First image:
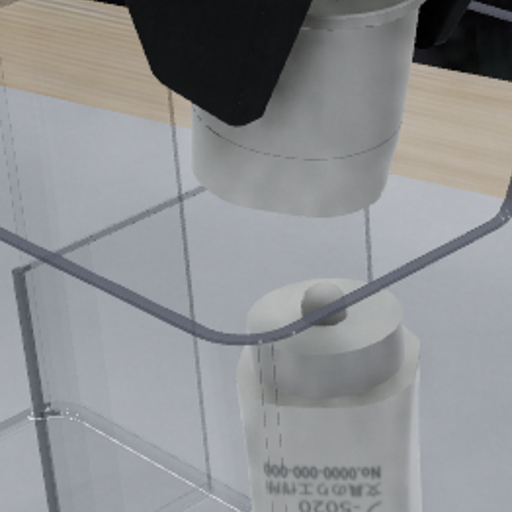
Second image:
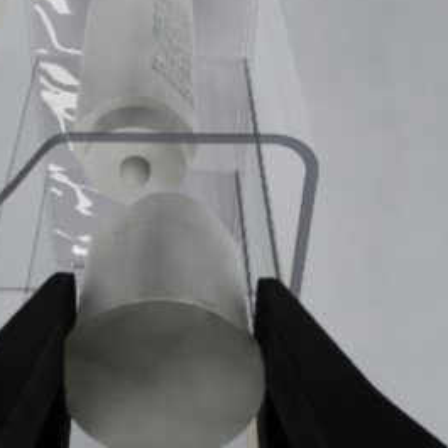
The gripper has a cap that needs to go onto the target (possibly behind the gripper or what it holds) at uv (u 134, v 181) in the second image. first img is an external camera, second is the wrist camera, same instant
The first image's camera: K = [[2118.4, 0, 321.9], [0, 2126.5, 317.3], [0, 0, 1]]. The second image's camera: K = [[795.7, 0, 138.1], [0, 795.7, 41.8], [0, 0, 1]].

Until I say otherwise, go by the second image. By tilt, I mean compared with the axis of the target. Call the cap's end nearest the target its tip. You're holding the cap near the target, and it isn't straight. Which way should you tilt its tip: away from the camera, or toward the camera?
toward
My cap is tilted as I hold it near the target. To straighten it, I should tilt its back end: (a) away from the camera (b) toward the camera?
a
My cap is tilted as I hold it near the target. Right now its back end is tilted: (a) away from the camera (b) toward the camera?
b
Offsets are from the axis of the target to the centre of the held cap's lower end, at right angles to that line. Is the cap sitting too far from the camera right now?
No
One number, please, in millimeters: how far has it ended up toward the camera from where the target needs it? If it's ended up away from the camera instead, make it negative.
+2.5 mm
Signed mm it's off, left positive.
-5.3 mm
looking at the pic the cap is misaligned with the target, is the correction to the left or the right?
to the left
